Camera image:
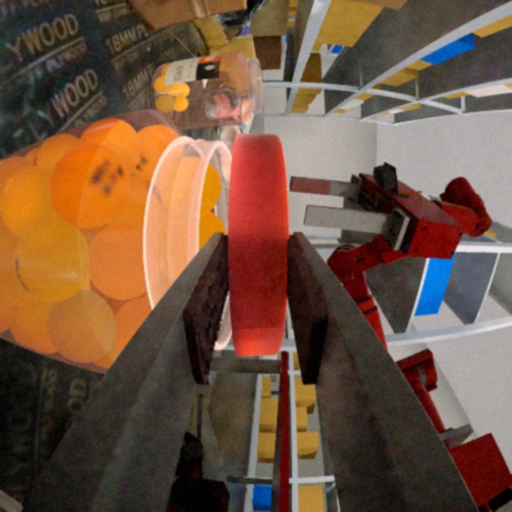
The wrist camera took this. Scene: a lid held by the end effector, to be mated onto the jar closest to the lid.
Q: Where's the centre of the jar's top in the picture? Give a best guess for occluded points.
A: (227, 245)
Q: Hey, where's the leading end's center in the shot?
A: (239, 244)
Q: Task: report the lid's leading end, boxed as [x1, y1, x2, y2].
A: [228, 133, 244, 356]
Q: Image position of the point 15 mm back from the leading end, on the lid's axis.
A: (265, 244)
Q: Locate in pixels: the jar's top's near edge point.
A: (196, 245)
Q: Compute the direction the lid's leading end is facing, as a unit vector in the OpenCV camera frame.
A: [-1.00, 0.00, 0.00]
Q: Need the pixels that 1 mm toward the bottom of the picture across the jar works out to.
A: 1.7
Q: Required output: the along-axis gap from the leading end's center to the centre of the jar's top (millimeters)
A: 7.7 mm
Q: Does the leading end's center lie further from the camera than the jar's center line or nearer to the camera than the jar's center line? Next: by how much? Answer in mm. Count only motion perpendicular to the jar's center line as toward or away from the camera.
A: Unclear from this view: probably between 6.0 mm nearer and 8.0 mm further. I'd look again from closer, or from another side.
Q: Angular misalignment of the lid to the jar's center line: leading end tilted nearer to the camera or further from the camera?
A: Nearer
